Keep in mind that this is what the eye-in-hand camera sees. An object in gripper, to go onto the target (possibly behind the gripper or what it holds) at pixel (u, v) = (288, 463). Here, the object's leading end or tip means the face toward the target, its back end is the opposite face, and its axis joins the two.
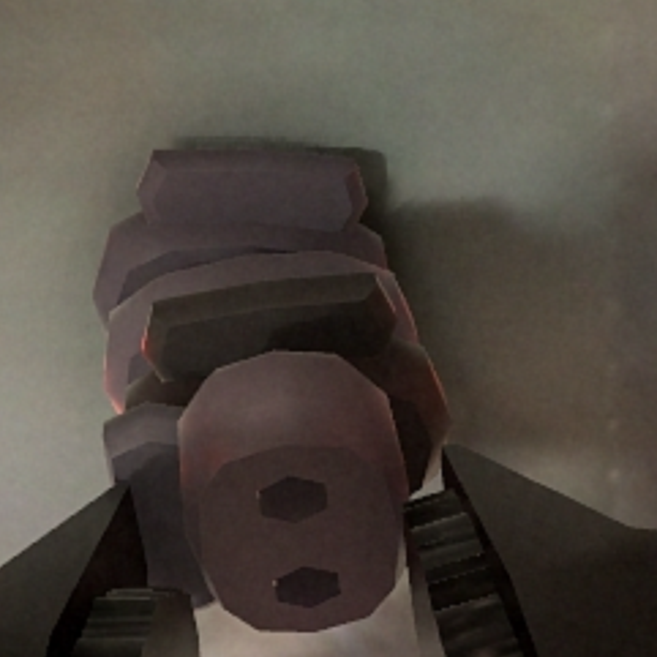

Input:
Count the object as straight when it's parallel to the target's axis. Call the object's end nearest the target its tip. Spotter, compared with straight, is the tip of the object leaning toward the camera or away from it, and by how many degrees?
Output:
Toward the camera, 13°
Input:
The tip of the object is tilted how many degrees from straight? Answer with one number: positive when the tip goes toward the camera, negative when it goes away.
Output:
+13°
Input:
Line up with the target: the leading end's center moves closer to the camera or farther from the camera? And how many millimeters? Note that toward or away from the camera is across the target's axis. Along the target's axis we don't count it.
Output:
2.9 mm farther
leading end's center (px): (290, 452)
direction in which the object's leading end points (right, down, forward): [-0.07, -0.70, 0.71]
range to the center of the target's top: 10.8 cm
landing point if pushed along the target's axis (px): (287, 427)
